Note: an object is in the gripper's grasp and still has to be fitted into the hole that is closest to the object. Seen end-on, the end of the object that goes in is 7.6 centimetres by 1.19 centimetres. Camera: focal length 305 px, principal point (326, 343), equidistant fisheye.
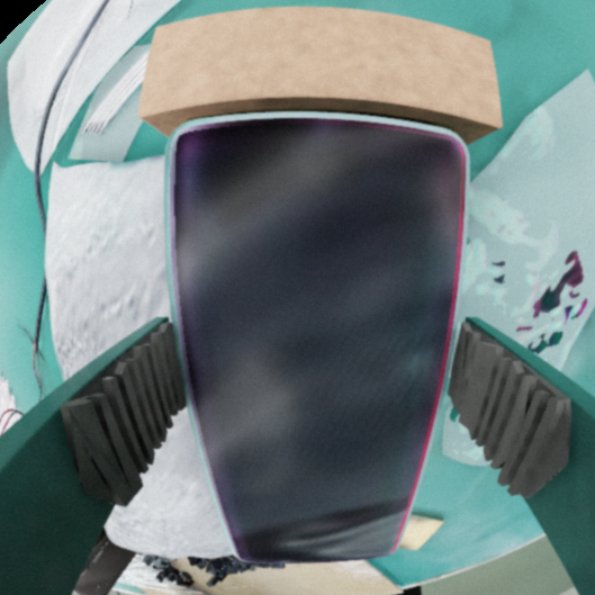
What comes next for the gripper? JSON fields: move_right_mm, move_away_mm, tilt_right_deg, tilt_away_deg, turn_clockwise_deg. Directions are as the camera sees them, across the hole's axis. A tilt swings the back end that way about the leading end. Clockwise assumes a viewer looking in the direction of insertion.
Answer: {"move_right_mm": -0.1, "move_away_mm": 21.3, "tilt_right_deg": 0, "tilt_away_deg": -3, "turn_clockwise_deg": -1}
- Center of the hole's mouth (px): (320, 118)
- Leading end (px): (321, 116)
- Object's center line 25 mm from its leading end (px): (319, 212)
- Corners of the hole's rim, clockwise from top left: (194, 118), (445, 125), (430, 137), (206, 131)
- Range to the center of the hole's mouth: 10.4 cm
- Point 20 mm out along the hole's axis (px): (319, 175)
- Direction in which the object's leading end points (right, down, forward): [0.02, -0.93, -0.36]
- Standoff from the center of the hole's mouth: 9.0 mm
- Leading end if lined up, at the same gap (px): (320, 143)
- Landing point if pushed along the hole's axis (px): (321, 87)
